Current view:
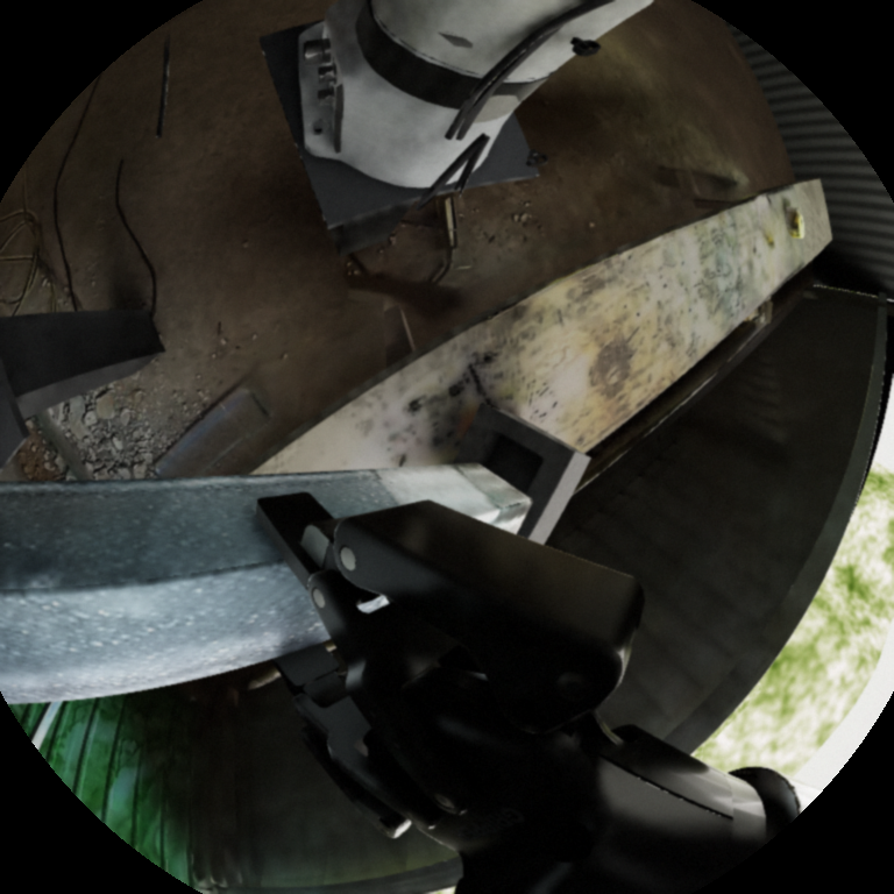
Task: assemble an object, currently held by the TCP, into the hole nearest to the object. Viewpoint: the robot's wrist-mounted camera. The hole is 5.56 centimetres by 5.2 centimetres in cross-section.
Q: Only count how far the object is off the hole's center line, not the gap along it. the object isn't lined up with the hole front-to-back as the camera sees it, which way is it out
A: forward, toward the camera
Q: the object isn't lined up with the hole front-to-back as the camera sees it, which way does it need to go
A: back, away from the camera
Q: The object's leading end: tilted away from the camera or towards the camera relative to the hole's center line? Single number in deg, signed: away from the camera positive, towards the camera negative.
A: 2.0
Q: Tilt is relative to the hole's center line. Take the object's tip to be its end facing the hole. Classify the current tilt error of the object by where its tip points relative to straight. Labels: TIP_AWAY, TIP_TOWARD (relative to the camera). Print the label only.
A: TIP_AWAY
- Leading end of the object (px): (487, 514)
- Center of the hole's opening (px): (499, 475)
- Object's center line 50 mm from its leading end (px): (437, 527)
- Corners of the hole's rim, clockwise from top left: (490, 427), (544, 458), (508, 527), (460, 490)
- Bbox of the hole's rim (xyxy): [460, 427, 544, 527]
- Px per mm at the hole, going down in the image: 1.4
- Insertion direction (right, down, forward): [0.66, 0.14, 0.74]
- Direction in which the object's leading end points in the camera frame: [0.64, 0.00, 0.77]
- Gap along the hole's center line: 22.8 mm
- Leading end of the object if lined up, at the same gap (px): (481, 473)
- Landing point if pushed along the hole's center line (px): (505, 513)
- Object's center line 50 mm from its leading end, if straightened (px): (435, 514)
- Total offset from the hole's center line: 28.2 mm
